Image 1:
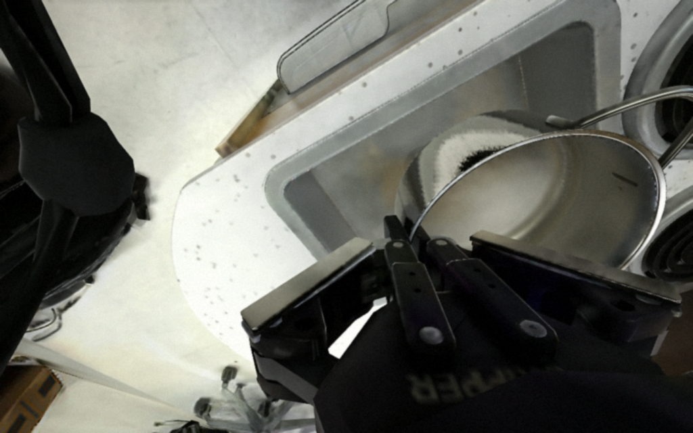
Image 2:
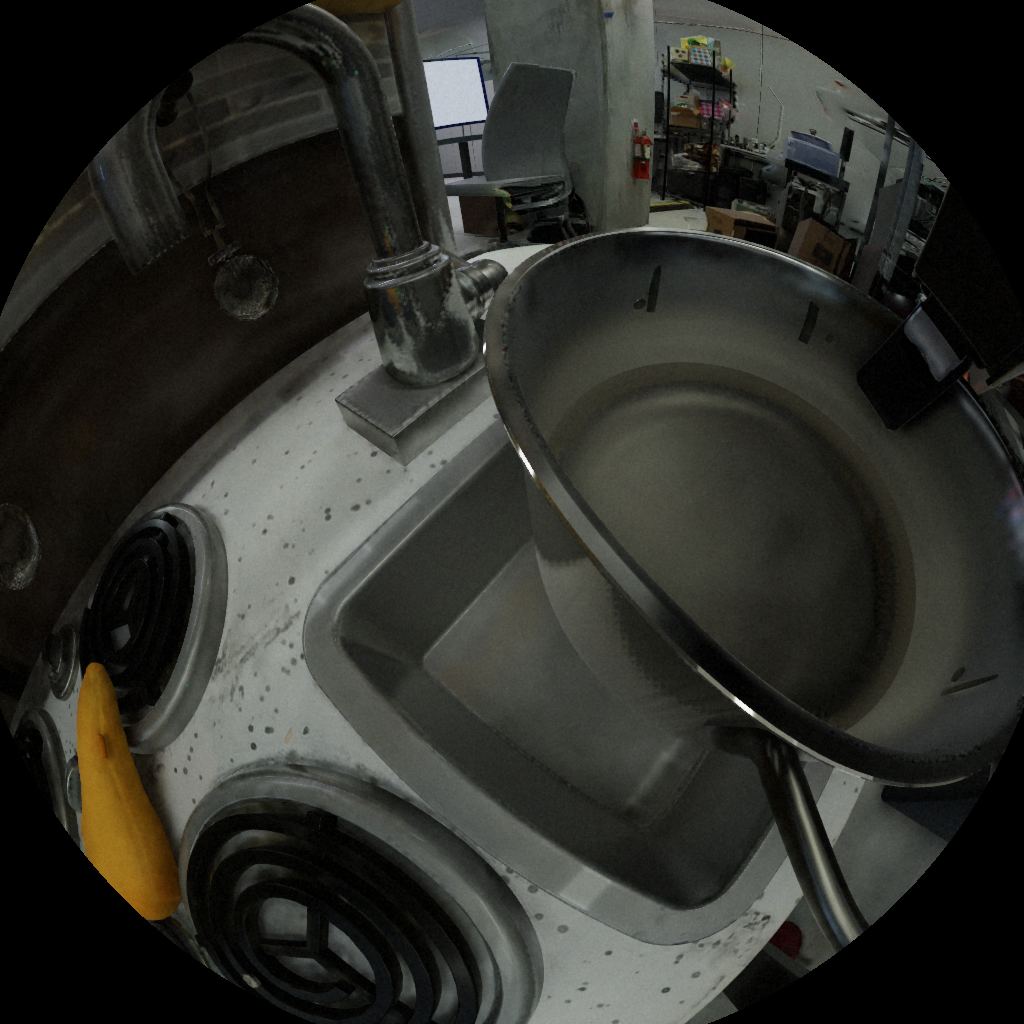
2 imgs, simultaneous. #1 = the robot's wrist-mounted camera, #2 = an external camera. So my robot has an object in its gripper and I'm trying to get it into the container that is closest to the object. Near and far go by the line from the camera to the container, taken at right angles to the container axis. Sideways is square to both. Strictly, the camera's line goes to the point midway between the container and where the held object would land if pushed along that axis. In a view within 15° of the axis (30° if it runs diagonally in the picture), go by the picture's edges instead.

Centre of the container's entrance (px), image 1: (447, 198)
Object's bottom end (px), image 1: (475, 194)
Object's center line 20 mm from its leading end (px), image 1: (488, 209)
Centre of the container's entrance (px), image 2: (692, 521)
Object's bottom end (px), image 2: (740, 534)
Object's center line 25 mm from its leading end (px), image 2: (781, 481)
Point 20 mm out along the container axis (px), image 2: (709, 488)
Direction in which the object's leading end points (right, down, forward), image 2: [0.07, 0.54, 0.84]
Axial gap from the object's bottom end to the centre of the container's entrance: 27 mm
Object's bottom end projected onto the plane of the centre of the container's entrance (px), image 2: (708, 573)
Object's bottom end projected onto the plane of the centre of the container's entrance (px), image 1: (461, 176)

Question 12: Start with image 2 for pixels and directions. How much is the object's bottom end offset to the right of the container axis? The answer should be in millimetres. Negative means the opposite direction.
16

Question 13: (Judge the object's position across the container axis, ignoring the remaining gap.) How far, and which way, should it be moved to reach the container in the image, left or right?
16 mm left

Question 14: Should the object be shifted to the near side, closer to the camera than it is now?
No

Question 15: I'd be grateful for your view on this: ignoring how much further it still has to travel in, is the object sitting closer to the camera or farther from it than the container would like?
closer

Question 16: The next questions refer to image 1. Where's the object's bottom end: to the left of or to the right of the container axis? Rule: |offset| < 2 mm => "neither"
Right
